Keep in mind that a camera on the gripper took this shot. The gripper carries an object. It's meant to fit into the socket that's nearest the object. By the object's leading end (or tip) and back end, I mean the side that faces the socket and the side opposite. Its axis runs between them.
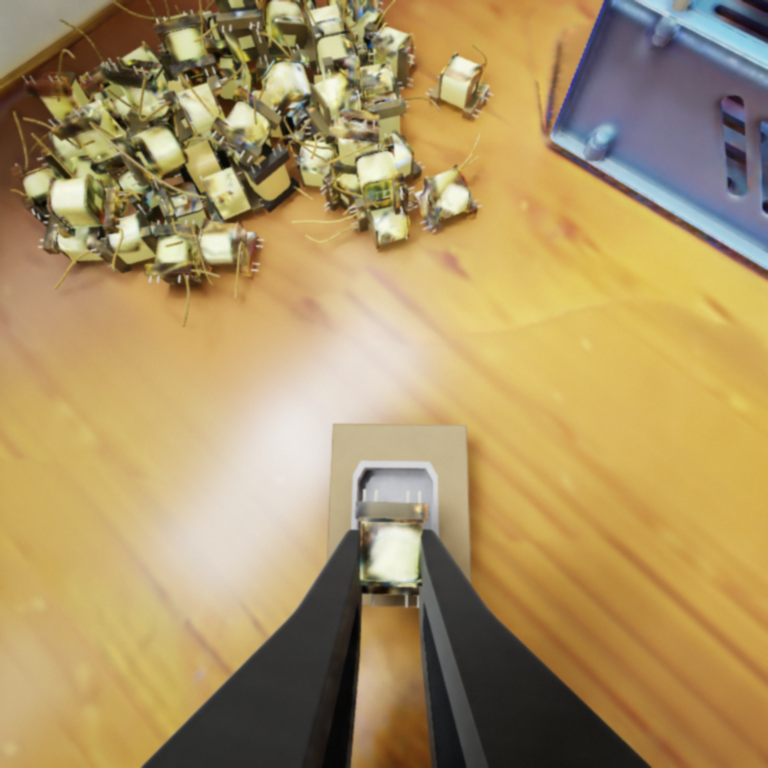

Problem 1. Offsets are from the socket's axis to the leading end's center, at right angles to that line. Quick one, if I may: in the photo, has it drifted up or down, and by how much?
Down, 5 mm
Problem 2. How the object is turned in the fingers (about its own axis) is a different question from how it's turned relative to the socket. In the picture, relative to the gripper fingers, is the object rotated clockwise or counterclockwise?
It's rotated clockwise.
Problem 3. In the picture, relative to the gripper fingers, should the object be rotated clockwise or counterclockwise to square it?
It should be rotated counterclockwise.
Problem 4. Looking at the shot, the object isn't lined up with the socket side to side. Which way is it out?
Left
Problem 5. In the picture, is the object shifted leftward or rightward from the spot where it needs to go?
It's shifted leftward.
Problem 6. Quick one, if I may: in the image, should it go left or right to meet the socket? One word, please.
right
